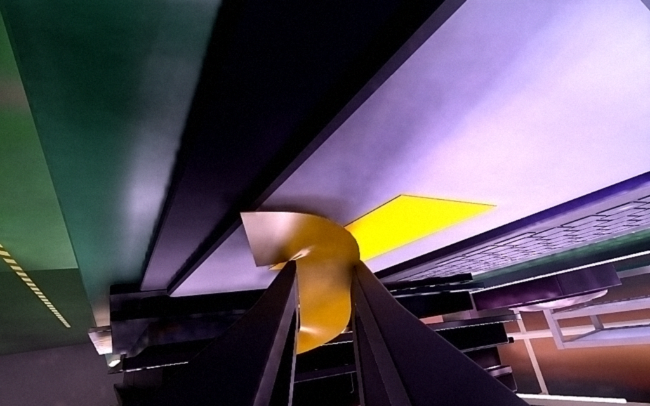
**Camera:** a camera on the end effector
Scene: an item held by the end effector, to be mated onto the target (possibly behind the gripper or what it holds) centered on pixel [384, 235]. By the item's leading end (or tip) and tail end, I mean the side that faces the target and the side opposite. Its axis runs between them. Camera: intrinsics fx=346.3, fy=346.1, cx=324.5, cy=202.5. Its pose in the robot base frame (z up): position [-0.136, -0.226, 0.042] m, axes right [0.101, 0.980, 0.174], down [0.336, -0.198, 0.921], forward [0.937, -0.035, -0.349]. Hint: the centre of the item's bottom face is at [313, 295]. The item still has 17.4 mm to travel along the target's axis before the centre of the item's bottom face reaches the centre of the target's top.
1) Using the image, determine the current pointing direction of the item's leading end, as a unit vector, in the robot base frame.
[0.32, -0.04, -0.95]
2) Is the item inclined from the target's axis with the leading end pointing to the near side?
no
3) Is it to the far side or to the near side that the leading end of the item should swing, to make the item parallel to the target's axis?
near side
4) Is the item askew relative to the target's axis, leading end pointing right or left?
left
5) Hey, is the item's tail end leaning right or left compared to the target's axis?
right
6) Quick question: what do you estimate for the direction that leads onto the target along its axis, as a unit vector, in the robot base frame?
[0.00, 0.00, -1.00]
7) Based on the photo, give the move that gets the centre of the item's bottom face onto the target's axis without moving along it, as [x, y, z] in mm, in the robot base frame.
[3.9, 30.1, 0.0]
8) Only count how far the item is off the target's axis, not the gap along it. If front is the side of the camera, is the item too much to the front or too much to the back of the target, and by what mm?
Too much to the front, 4 mm.
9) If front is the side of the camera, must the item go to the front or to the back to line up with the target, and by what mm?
To the back, 4 mm.
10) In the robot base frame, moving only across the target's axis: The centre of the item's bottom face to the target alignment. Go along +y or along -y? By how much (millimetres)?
+y, 30 mm
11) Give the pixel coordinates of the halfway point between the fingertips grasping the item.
[324, 273]
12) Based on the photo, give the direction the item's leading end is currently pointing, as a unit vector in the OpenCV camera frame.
[-0.17, -0.76, 0.63]
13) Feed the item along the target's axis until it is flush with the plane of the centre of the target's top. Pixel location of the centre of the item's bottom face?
[305, 248]
